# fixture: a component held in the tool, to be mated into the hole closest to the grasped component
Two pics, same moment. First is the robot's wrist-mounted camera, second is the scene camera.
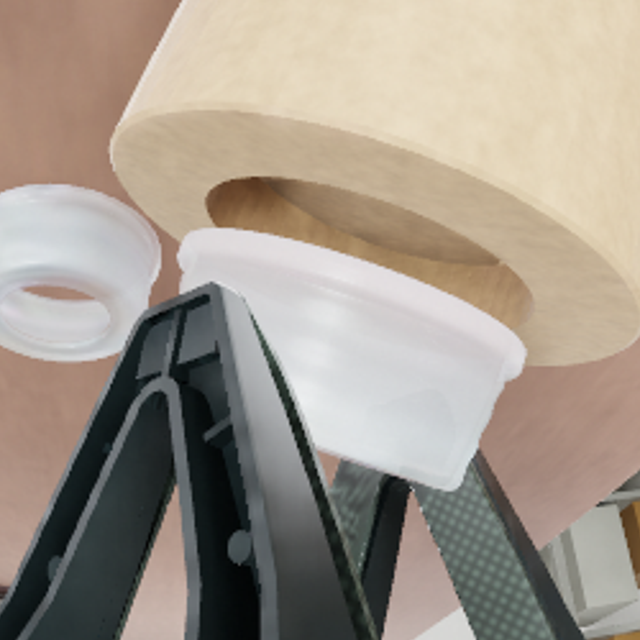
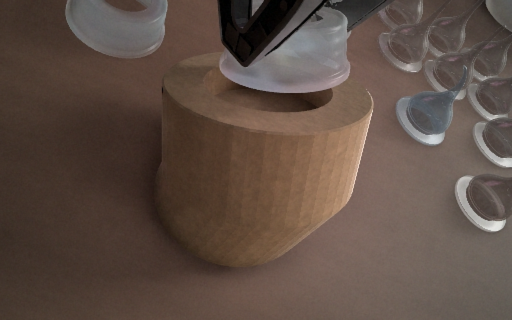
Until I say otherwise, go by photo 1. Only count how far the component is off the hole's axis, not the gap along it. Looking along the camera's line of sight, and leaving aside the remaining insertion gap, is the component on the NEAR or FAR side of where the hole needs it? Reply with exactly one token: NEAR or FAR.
NEAR

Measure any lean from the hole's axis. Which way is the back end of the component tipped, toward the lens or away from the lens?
Away from the lens

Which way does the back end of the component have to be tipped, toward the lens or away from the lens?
Toward the lens

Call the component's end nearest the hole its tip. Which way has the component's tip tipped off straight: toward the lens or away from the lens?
Toward the lens, by 4°.
